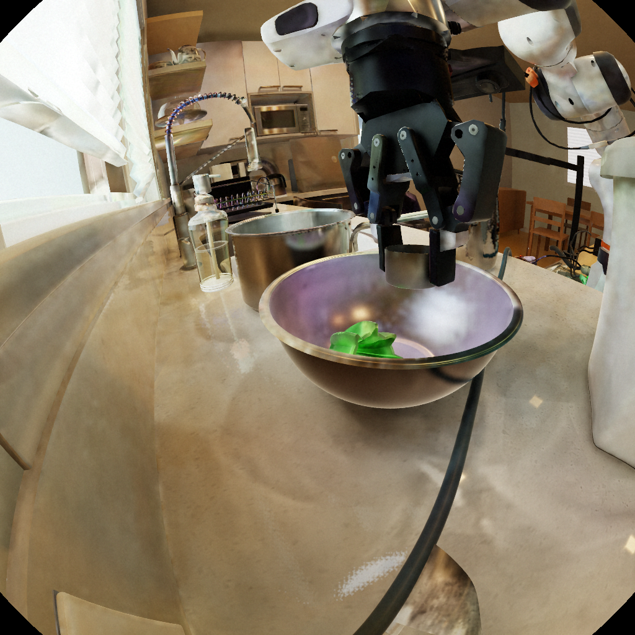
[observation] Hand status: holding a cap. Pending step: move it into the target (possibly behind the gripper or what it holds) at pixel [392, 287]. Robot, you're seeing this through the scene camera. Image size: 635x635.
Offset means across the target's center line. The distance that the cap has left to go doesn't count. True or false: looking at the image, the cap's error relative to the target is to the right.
True
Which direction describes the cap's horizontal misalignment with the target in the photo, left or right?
Right
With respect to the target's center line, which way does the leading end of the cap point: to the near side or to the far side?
near side
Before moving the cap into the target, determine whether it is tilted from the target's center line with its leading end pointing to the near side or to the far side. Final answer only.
near side
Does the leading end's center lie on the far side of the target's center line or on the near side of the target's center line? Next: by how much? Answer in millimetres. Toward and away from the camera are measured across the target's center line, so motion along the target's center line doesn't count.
near side, 1 mm
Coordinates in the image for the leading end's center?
(412, 282)
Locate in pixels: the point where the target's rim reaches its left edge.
(279, 285)
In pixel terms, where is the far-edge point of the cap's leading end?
(411, 275)
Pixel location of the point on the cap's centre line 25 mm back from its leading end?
(413, 248)
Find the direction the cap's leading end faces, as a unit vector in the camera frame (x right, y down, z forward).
[0.07, 0.92, 0.38]
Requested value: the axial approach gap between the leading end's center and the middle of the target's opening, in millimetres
5 mm
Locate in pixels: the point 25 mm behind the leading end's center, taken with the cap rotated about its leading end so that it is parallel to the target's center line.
(413, 249)
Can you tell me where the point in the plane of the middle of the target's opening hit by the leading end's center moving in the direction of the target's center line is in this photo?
(412, 288)
